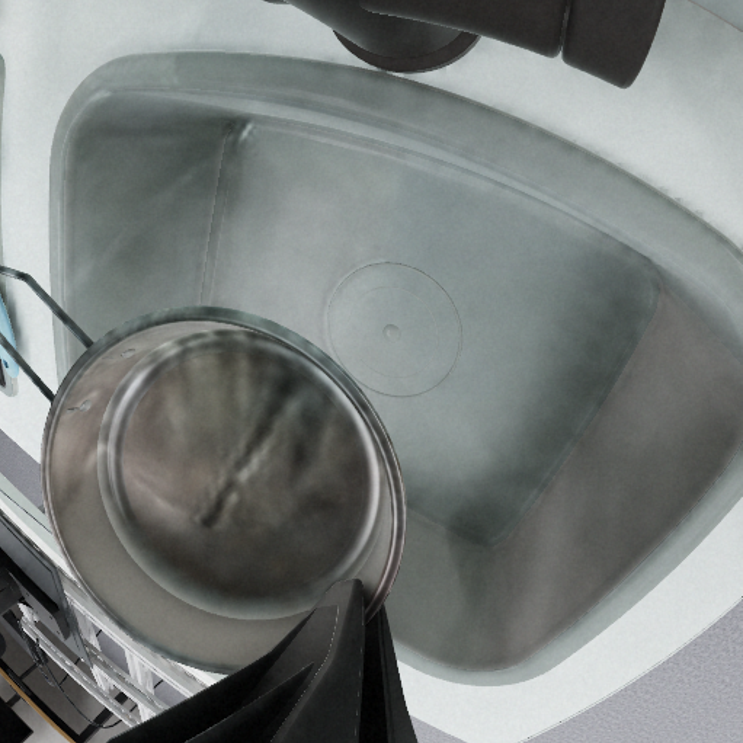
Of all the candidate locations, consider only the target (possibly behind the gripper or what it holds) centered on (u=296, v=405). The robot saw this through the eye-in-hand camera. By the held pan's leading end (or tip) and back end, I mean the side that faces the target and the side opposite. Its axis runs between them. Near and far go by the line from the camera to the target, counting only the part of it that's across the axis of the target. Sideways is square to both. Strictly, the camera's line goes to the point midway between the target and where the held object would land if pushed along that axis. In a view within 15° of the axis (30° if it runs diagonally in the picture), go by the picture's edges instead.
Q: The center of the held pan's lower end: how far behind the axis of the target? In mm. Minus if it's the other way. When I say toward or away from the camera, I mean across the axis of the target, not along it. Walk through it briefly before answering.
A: Leading end at x=233, y=481, target at x=296, y=405
Gap along the axis ≈ 18.6 mm
Pushed straight in, it lands at x=266, y=450
Its miss has a component of 51.9 px away from the viewer
Scale that way ≈ 2.39 px/mm
Offset = 51.9 / 2.39 = 21.7 mm
=> 21.7
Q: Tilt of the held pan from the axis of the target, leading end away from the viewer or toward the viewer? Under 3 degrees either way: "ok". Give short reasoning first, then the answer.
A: If it were straight, the held pan would be seen about 52° from end-on
It's seen about 27° from end-on
Its back end leans 52 - 27 = 25° toward the viewer, so its leading end points away from the viewer
=> Away
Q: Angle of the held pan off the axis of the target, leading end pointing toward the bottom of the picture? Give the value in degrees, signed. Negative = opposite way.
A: 0
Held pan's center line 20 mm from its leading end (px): x=208, y=505
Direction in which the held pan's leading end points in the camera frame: [0.24, -0.22, 0.95]
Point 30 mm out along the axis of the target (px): x=237, y=458
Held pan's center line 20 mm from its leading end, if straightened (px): x=191, y=521
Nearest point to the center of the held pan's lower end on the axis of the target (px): x=262, y=436
